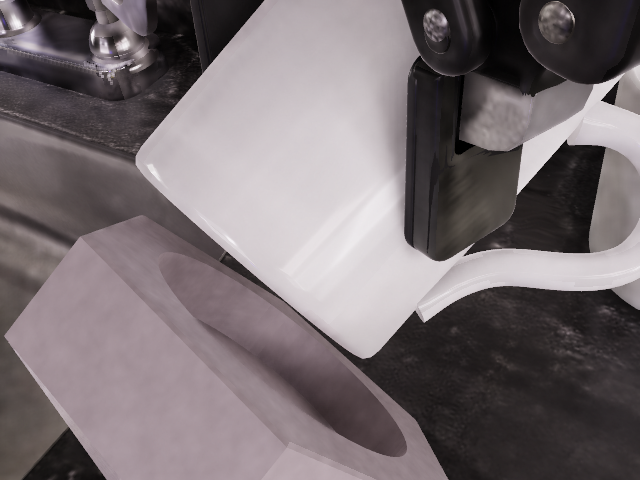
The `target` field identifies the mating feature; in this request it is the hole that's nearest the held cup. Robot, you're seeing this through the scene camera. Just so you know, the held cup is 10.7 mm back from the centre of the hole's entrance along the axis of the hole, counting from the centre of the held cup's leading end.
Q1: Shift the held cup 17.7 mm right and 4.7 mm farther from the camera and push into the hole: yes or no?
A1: No. Tilt the held cup's rear end 2° left and 6° closer to the camera, pivoting on its leading end. Then make that move, and slide it straight in.
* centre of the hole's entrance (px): (285, 347)
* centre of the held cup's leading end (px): (250, 263)
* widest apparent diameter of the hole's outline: 314 px
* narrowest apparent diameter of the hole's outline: 66 px
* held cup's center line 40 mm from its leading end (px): (368, 126)
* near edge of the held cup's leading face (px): (237, 261)
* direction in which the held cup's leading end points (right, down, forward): [-0.65, 0.76, -0.06]
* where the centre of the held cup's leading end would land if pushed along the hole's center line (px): (220, 301)
